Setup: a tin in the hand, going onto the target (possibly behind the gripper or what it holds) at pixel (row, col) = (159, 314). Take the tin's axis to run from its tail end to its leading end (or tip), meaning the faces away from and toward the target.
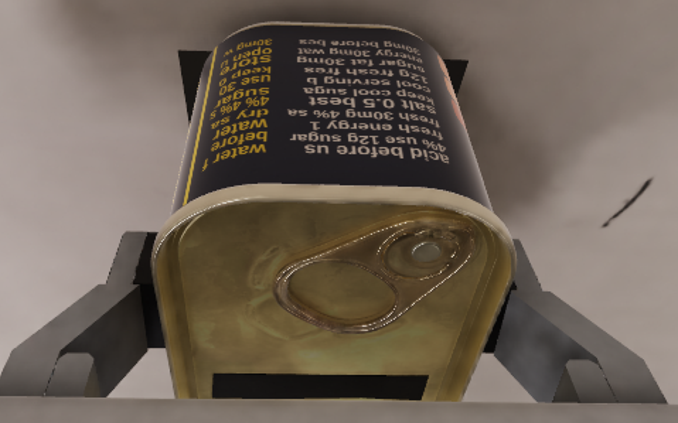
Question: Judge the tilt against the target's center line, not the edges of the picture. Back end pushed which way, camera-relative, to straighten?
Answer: Away from the camera.
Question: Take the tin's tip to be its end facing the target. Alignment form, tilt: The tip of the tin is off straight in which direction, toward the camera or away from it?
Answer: The tip is off straight by 8° away from the camera.
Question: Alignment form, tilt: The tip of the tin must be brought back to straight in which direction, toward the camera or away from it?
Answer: The tip must be brought back 8° toward the camera.
